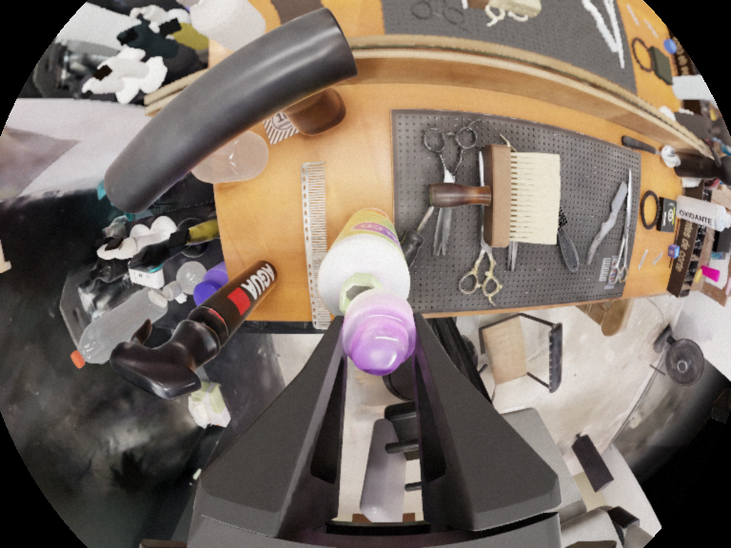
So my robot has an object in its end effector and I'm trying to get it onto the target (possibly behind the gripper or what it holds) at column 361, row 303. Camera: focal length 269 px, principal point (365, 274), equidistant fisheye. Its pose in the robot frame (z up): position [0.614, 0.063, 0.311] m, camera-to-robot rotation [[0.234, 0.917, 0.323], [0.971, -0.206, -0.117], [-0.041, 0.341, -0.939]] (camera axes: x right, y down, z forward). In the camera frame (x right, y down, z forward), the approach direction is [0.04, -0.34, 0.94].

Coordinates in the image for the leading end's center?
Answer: (379, 318)
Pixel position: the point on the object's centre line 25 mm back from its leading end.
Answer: (378, 354)
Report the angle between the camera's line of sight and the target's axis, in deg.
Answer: 26 degrees
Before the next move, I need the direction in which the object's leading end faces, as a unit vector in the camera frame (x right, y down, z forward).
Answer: [0.06, -0.33, 0.94]
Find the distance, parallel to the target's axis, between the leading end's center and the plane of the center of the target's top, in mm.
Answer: 20.3 mm
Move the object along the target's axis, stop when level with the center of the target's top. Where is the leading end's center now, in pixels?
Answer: (379, 297)
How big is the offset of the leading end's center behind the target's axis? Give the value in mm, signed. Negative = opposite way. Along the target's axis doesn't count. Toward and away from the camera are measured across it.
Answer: -3.6
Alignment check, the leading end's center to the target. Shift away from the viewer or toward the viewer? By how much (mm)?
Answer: away, 3.6 mm
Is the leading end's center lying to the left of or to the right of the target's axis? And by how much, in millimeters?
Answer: right, 8.5 mm
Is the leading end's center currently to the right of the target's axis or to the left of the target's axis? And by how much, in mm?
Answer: right, 8.5 mm
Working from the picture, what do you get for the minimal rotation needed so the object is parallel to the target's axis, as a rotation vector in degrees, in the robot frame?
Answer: [-1, 1, 0]
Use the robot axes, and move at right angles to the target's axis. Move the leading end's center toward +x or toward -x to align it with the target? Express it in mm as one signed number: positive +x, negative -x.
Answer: +1.1
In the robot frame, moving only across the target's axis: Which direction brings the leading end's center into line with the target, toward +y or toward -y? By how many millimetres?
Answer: -y, 9.2 mm
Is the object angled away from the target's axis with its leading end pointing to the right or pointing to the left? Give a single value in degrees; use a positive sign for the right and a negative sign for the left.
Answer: +1
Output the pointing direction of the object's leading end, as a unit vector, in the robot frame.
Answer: [0.01, 0.01, -1.00]
